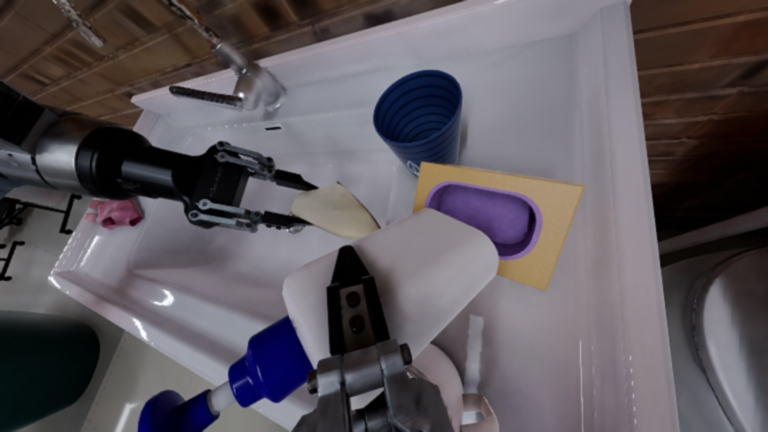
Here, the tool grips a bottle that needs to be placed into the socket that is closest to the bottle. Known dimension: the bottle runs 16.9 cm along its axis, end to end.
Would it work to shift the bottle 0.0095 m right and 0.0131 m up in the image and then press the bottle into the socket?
Not yet. Tilt the bottle's tail end 22° right and 17° up in the image, pivoting on its leading end. Then make that move, and push it straight in.
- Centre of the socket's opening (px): (475, 219)
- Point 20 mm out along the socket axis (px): (469, 224)
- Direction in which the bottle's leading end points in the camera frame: [0.79, -0.39, 0.47]
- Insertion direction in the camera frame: [0.54, -0.17, 0.83]

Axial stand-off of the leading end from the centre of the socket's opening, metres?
Unclear from this far: about 0.0100 to 0.0290 m. A closer look would help.
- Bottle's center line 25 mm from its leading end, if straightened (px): (444, 249)
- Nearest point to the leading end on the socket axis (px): (470, 223)
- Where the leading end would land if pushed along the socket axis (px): (461, 234)
